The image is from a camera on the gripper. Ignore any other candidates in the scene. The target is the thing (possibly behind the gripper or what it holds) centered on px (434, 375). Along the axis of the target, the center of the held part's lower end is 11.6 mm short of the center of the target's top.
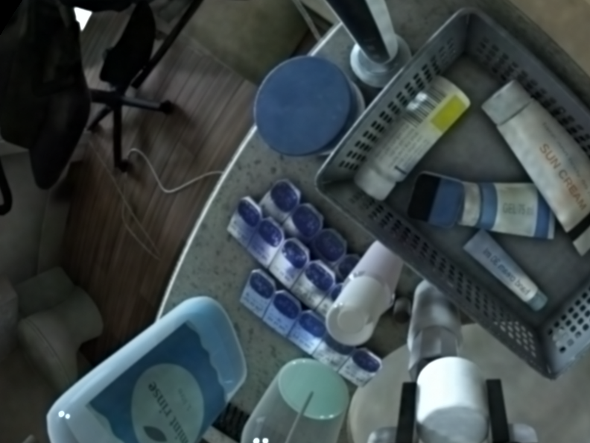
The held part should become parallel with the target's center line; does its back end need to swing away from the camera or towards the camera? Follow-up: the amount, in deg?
3 degrees towards

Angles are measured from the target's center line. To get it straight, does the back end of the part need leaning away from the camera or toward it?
Toward the camera

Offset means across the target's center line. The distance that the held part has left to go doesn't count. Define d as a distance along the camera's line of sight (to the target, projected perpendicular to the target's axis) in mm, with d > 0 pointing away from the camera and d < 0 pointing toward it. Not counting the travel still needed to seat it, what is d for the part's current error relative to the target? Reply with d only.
-3.3

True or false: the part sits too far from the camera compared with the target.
False
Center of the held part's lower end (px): (451, 382)
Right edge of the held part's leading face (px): (484, 382)
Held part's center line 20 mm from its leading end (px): (452, 409)
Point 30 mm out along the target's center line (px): (434, 411)
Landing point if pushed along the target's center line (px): (450, 370)
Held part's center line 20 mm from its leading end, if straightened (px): (452, 408)
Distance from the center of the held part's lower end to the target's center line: 9.2 mm
